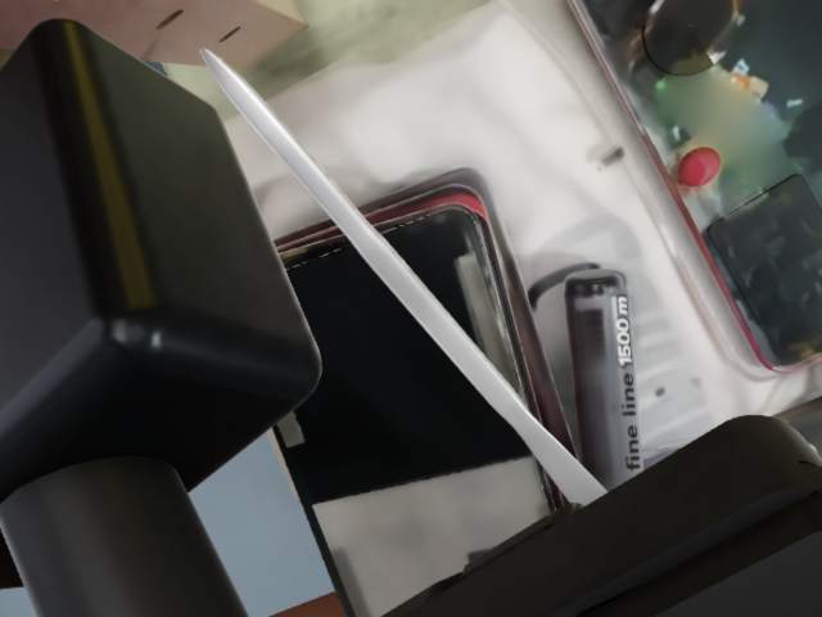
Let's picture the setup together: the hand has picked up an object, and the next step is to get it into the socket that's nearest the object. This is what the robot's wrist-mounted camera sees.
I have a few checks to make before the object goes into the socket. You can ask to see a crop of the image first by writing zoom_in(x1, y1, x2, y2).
zoom_in(120, 0, 340, 220)
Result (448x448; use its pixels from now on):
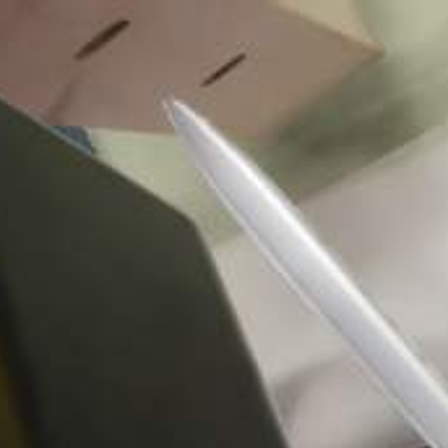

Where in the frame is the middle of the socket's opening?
(101, 40)

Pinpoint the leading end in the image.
(164, 96)

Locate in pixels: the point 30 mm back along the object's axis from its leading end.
(374, 340)

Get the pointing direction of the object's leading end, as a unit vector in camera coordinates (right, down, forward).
[-0.64, -0.74, -0.21]

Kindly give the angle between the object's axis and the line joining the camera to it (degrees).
76 deg

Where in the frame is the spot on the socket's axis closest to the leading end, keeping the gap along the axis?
(150, 113)

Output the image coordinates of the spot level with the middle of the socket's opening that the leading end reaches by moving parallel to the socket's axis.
(114, 21)

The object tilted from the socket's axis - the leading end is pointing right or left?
left

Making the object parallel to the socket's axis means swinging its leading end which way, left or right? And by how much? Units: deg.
right, 7 deg

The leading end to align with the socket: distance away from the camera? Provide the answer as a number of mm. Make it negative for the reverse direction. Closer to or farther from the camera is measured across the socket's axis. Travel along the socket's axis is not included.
3

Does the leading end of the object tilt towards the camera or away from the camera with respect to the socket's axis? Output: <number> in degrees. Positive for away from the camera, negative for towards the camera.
2

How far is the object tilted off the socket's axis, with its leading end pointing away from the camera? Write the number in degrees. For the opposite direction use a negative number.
2

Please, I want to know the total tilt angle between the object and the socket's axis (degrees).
8 deg
